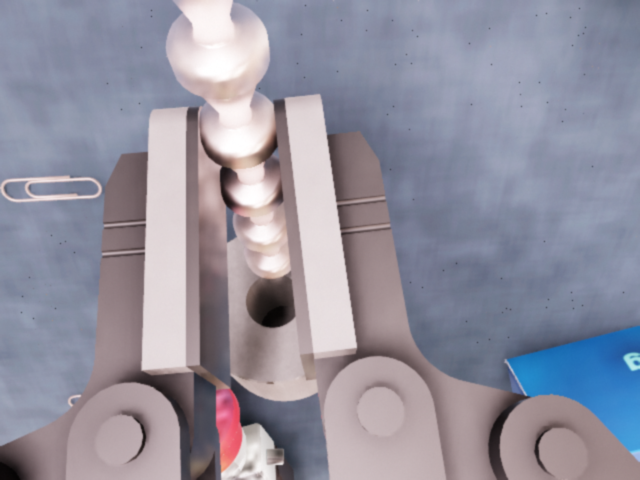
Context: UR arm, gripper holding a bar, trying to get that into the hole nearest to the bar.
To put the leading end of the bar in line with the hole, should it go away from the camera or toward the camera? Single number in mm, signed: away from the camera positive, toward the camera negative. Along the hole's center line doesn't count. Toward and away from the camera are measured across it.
-2
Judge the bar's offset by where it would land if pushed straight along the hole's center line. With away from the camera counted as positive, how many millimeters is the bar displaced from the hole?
2 mm
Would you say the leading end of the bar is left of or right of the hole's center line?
right
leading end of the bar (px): [272, 255]
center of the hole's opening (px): [273, 300]
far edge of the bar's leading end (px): [264, 233]
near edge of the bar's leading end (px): [279, 278]
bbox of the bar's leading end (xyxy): [246, 231, 297, 279]
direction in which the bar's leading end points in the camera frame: [0.02, 0.39, 0.92]
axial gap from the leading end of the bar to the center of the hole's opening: 24 mm
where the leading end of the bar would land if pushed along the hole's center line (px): [281, 288]
